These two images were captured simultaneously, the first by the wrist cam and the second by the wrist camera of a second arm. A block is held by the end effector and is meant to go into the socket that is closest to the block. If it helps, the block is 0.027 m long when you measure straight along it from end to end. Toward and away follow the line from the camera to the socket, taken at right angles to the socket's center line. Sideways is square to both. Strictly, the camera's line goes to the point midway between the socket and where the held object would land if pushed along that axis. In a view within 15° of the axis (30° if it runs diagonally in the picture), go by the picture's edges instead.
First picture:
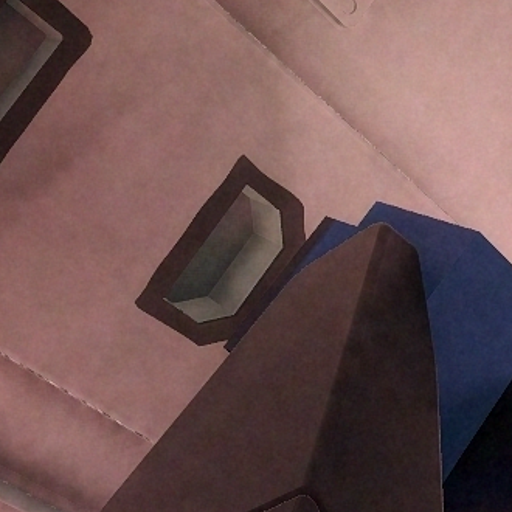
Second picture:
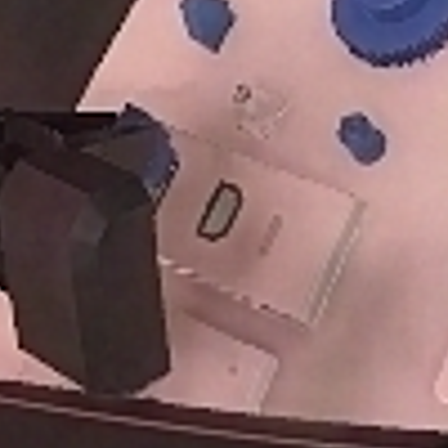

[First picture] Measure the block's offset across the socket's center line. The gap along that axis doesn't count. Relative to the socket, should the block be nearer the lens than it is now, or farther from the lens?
Farther
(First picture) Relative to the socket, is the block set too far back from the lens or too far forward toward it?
Too far forward toward the lens, 6.1 mm.
